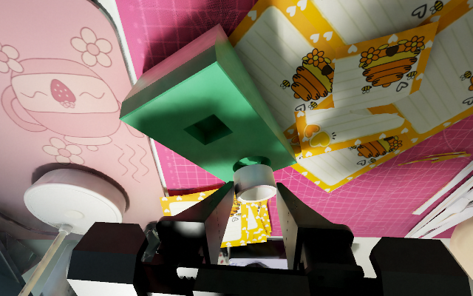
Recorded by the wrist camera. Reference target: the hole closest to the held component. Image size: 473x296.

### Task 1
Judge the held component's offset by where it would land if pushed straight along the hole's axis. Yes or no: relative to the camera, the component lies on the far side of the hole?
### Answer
No
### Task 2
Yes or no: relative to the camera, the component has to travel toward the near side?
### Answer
No
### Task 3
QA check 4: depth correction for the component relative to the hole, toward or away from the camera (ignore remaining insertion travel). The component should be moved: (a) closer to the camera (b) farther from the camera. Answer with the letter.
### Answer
b
